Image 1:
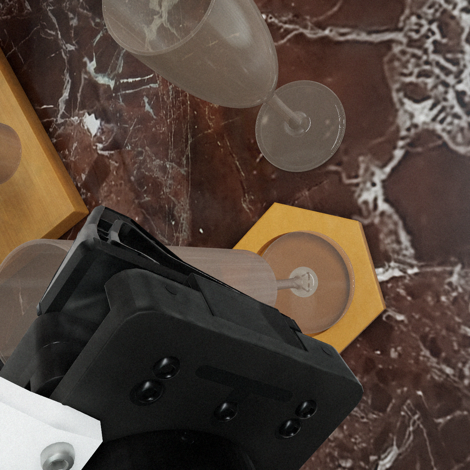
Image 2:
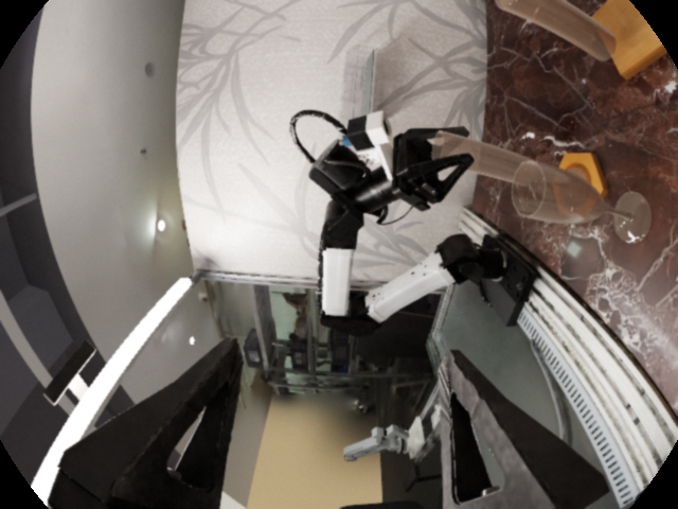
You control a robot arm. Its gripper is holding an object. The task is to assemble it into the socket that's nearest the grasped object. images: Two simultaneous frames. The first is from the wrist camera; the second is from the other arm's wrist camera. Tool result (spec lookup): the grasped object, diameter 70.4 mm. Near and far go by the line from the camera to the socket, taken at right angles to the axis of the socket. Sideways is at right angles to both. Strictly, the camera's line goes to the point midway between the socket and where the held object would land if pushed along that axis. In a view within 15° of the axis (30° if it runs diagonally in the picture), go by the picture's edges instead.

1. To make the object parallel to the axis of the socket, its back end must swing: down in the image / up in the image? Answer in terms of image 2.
down
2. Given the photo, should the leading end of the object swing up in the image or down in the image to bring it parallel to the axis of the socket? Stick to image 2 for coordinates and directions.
up
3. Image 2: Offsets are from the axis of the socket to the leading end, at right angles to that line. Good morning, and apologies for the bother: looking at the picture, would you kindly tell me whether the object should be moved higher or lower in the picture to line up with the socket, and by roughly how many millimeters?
Higher, by 7 mm
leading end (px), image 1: [304, 281]
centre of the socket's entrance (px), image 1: [296, 284]
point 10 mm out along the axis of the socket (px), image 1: [292, 284]
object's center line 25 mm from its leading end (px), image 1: [291, 283]
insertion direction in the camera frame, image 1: [0.37, 0.08, 0.93]
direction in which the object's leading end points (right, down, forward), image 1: [0.43, 0.04, 0.90]
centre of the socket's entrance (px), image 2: [575, 185]
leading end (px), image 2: [572, 189]
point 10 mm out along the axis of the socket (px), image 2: [571, 184]
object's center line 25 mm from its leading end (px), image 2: [563, 185]
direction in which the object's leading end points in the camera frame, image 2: [0.99, 0.13, -0.01]
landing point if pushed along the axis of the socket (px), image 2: [574, 189]
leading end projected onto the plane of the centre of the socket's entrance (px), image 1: [306, 281]
